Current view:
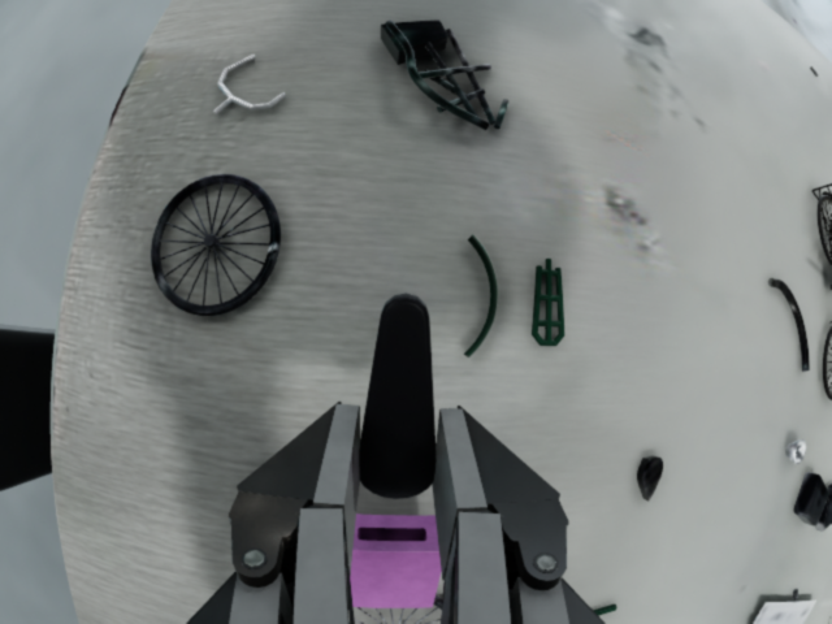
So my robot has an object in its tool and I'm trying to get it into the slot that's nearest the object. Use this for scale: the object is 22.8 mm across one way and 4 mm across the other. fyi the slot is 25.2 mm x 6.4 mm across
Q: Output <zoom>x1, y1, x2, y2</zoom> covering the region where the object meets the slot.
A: <zoom>180, 224, 580, 624</zoom>
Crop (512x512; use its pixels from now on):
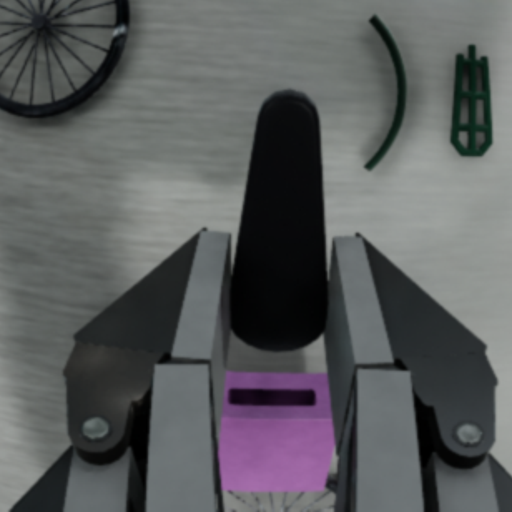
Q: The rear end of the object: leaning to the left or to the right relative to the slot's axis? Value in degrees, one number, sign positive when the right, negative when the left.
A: -1.4
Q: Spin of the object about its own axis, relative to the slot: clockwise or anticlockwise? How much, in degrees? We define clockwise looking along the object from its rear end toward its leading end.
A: 2.4° clockwise
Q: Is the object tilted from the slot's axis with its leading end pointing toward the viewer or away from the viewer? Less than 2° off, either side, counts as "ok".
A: Away
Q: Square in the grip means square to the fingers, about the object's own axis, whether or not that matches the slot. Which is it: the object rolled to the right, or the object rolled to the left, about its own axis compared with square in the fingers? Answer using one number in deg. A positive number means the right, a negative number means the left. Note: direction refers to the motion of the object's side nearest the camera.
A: -0.6
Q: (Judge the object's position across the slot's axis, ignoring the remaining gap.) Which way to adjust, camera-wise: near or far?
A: Far.
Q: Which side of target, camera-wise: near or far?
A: Near.
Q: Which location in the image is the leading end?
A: (276, 347)
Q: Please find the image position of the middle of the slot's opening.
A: (272, 397)
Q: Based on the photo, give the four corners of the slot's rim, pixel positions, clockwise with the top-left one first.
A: (228, 387), (315, 389), (317, 405), (227, 404)
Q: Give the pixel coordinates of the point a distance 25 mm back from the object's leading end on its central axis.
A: (279, 270)
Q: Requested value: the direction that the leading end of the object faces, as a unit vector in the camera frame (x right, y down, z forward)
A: [-0.06, 0.92, 0.39]
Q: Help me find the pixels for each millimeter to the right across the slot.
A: 3.5
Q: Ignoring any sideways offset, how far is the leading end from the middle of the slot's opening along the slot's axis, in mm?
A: 29 mm
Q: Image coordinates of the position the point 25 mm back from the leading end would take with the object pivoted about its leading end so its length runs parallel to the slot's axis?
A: (282, 265)
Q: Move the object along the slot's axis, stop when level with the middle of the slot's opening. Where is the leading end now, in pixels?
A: (271, 418)
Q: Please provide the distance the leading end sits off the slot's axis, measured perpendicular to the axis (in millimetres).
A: 8
